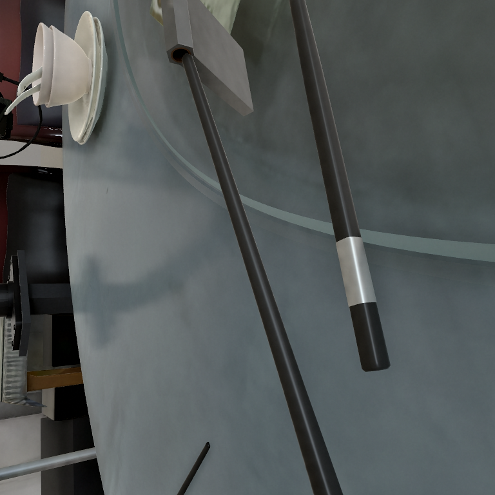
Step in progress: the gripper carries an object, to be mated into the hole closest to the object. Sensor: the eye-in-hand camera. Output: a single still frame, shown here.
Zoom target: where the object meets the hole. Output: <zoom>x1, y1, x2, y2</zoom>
<zoom>130, 30, 240, 140</zoom>
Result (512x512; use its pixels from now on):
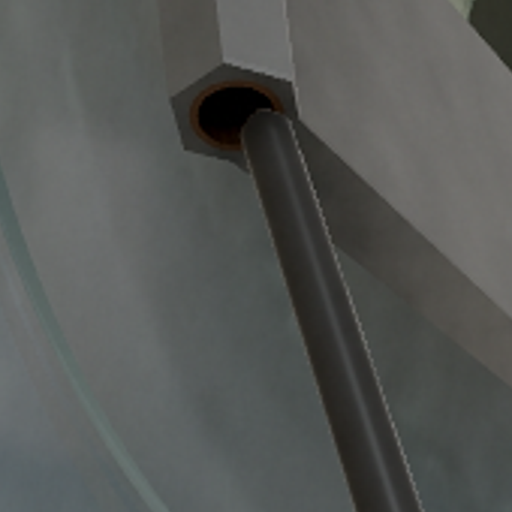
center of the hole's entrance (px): x=237, y=116
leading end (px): x=263, y=123
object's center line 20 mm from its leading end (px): x=325, y=315
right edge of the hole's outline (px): x=276, y=113
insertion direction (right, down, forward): [-0.15, -0.95, 0.29]
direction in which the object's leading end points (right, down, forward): [-0.29, -0.91, 0.30]
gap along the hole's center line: 0.0011 m
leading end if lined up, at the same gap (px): x=238, y=126
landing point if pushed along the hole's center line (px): x=261, y=113
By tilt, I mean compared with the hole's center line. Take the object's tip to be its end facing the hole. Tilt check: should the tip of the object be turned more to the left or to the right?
right
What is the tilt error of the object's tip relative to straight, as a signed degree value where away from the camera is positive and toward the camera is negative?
+2°
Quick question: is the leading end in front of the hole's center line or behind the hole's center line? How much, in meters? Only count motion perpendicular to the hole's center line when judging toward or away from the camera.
in front, 0.0002 m
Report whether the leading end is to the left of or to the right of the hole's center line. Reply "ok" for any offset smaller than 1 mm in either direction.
right
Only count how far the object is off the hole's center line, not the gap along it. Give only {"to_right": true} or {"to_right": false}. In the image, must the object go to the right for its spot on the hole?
{"to_right": false}
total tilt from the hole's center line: 9°
